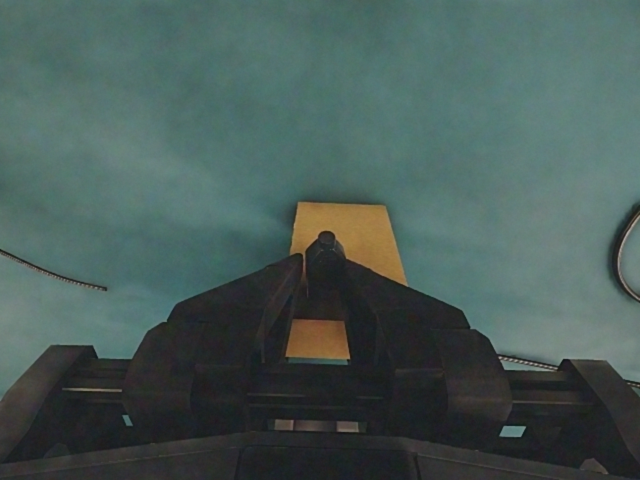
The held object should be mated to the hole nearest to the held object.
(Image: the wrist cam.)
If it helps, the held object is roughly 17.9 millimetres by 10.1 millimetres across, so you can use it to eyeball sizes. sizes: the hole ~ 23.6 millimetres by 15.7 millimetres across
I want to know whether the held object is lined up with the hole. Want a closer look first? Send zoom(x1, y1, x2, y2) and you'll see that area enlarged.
zoom(240, 210, 370, 340)
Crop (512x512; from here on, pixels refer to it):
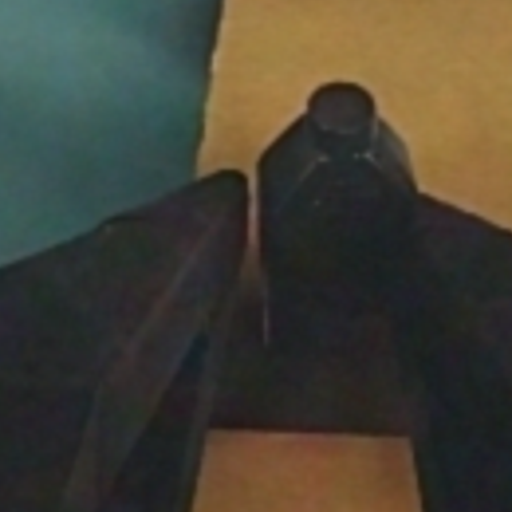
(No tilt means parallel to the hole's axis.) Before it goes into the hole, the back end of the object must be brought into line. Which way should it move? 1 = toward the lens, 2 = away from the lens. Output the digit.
2
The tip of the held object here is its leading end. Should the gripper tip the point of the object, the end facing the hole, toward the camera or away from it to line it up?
Toward the camera
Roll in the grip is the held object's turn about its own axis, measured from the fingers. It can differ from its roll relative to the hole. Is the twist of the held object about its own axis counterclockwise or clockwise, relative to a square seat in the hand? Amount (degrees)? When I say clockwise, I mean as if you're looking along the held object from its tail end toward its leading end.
Counterclockwise, 10.1°
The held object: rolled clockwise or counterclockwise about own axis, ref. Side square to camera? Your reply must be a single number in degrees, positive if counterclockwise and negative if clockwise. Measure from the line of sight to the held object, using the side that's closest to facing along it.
11.9
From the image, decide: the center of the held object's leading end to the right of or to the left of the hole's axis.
Left
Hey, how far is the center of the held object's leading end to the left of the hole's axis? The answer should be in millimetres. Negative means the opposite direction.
3
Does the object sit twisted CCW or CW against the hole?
It sits twisted 10.6° CCW.
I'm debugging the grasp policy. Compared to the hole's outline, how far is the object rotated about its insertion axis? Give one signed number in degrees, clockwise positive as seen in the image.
-10.6°
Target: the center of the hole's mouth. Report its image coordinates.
(354, 313)
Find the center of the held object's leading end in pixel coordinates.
(331, 290)
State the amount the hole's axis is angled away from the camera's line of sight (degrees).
46.6°
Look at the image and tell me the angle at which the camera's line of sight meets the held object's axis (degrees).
34.1°
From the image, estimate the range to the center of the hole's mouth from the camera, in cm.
17.2 cm
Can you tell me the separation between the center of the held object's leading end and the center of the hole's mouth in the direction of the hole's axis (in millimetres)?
4 mm
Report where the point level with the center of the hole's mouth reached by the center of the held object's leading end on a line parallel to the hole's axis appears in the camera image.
(330, 311)
